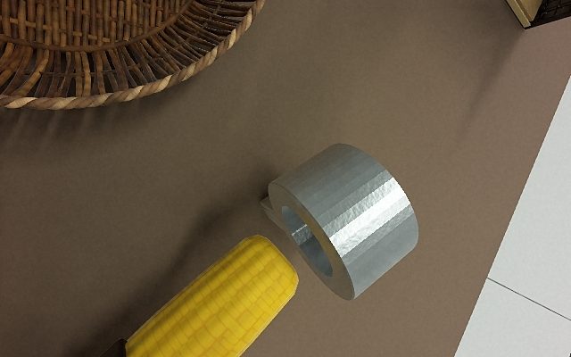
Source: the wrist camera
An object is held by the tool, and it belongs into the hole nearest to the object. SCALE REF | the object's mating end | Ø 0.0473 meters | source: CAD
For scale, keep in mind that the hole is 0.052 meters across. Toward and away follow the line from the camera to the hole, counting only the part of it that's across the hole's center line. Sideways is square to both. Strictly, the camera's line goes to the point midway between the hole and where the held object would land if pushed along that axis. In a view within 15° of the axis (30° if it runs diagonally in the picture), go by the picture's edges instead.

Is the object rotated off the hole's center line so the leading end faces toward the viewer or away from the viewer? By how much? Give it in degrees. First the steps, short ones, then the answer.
If it were straight, the object would be seen about 82° from end-on
It's seen about 86° from end-on
Its tail end leans 86 - 82 = 4° away from the viewer, so its leading end points toward the viewer
Final answer: toward, 4°
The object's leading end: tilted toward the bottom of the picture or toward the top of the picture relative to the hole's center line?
up
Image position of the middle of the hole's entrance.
[305, 241]
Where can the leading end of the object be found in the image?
[281, 253]
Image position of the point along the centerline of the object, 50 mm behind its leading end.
[218, 314]
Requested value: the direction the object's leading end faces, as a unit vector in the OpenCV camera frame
[0.73, -0.63, 0.25]
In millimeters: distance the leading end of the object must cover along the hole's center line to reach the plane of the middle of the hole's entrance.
16.4 mm
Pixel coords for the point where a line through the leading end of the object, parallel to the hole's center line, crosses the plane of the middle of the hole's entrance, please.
[302, 239]
